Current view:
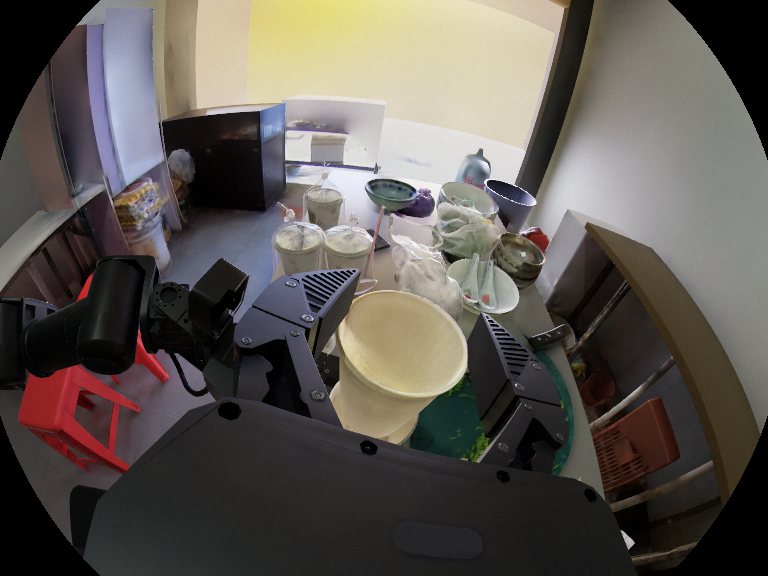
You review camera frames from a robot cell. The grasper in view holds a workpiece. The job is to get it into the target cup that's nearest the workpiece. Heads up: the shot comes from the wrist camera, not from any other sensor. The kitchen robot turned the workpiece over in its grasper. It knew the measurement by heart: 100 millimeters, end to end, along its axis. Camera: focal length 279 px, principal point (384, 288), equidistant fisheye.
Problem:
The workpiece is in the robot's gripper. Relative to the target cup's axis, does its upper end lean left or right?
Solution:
right
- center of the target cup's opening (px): (373, 407)
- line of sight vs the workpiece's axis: 28°
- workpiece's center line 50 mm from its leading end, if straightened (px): (379, 384)
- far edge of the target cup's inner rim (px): (383, 371)
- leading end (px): (372, 409)
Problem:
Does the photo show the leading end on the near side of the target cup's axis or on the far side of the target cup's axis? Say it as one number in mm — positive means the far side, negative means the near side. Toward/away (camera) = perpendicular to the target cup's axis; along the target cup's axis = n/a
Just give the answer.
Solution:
-4.1
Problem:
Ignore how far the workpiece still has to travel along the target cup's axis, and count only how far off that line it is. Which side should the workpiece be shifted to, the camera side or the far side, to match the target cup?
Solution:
The far side, 4.1 mm.
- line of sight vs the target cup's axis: 23°
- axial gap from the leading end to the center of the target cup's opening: 3.9 mm
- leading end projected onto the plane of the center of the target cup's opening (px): (372, 411)
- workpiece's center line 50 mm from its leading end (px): (386, 380)
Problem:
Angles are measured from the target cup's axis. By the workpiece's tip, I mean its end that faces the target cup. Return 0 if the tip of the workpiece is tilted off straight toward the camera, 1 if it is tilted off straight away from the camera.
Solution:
0
